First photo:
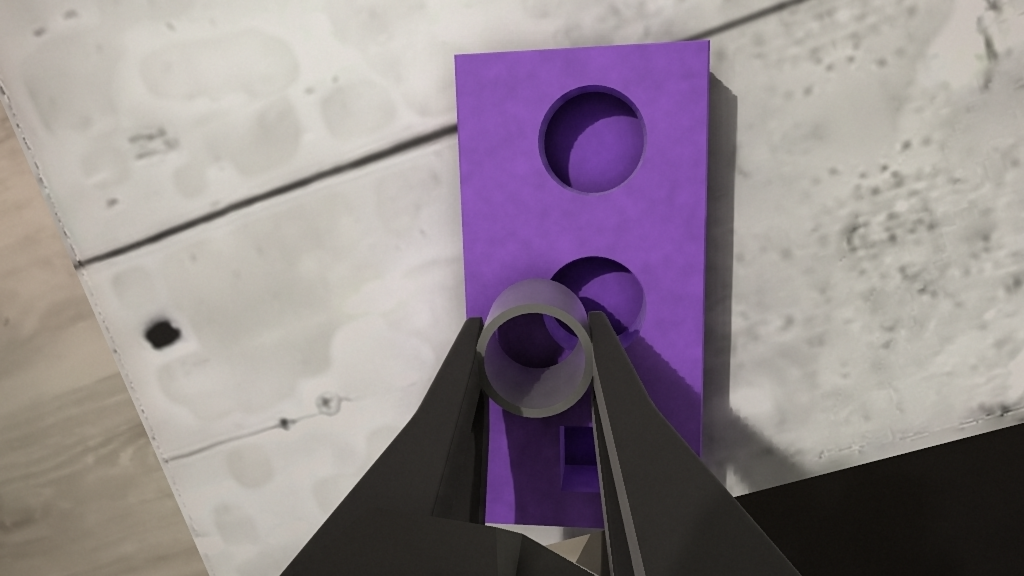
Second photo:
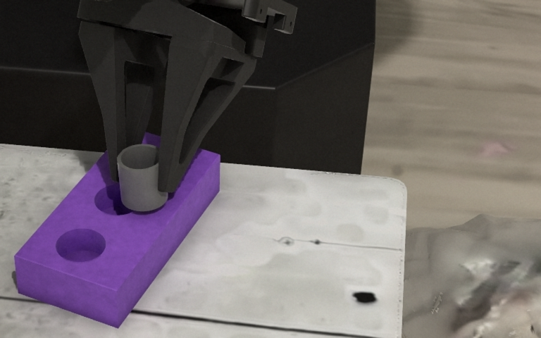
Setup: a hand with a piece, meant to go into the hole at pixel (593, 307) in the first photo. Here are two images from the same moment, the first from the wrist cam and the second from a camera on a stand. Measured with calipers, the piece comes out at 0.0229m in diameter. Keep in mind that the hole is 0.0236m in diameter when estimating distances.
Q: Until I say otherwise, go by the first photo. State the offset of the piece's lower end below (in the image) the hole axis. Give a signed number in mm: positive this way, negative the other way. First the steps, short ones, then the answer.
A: Leading end at (537,327), hole at (593,307)
Gap along the axis ≈ 3.2 mm
Pushed straight in, it lands at (539,324)
Its miss has a component of 18.6 px toward the bottom of the picture
Scale that way ≈ 4.24 px/mm
Offset = 18.6 / 4.24 = 4.4 mm
So: 4.4
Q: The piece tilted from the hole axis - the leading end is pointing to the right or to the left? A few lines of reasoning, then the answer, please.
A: Leading end at (537,327)
20 mm back along its center line: (535,355)
If it were straight, that would be at (526,352)
The difference has a component of 8.0 px to the right
At about 5.02 px/mm, that's 8.0 / 5.02 = 1.6 mm
Its rear end leans asin(1.6 / 20) = 5° that way, so its leading end points to the left
So: Left
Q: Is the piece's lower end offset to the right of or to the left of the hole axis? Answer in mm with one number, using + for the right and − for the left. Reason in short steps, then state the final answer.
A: Leading end at (537,327), hole at (593,307)
Gap along the axis ≈ 3.2 mm
Pushed straight in, it lands at (539,324)
Its miss has a component of 54.4 px to the left
Scale that way ≈ 4.35 px/mm
Offset = 54.4 / 4.35 = 12.5 mm
So: -12.5
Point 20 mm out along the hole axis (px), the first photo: (591,329)
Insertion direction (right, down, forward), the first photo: [0.14, -0.18, 0.97]
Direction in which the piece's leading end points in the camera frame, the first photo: [0.06, -0.21, 0.98]
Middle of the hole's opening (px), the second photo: (118,199)
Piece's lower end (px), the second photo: (144,197)
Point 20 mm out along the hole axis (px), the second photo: (117,168)
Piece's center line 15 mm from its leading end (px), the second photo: (142,172)
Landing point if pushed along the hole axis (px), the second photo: (144,202)
